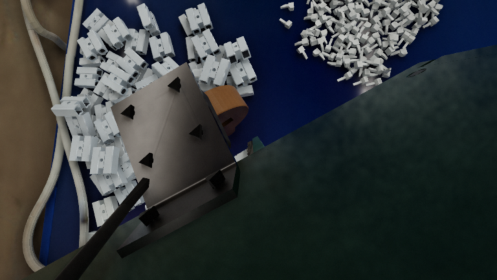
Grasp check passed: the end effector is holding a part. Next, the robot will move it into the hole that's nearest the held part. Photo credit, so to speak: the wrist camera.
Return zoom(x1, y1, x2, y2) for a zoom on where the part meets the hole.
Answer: zoom(170, 90, 270, 190)
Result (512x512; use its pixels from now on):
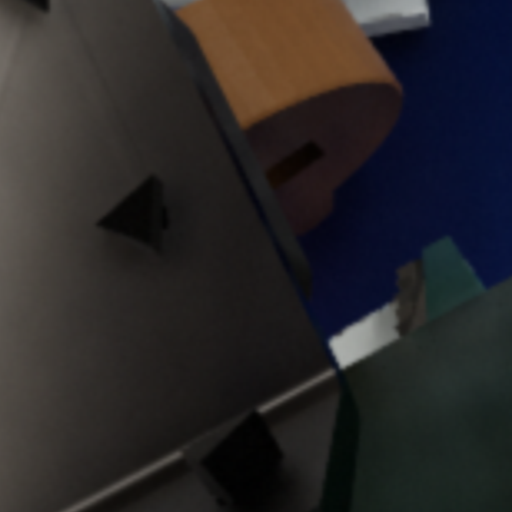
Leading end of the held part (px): (360, 328)
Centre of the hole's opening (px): (253, 192)
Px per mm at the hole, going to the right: 7.5
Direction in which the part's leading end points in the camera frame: [-0.45, -0.84, 0.31]
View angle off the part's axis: 74°
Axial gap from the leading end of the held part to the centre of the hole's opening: 0.0226 m
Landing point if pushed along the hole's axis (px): (272, 192)
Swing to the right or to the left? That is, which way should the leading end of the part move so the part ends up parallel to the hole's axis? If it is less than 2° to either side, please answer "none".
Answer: Left
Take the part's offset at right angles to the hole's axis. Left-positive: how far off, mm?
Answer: -2.2 mm
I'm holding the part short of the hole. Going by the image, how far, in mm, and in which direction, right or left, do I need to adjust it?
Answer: 2.2 mm, left
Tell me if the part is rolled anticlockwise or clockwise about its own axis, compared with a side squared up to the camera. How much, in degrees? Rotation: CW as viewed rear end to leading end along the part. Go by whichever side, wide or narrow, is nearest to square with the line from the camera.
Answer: 9° anticlockwise
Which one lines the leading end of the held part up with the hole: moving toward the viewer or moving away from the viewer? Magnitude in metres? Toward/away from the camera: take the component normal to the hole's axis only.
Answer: 0.0052 m toward
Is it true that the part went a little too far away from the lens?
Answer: Yes
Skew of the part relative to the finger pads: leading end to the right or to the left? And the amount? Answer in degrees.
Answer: Can't tell exactly from this view: probably between 25° left and 4° right. A closer look or another angle would help.
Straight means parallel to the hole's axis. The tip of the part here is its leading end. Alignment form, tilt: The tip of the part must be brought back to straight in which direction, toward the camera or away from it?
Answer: The tip must be brought back 7° toward the camera.
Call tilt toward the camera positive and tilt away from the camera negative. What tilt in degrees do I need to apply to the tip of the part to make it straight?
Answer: +7°
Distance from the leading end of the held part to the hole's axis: 0.0057 m
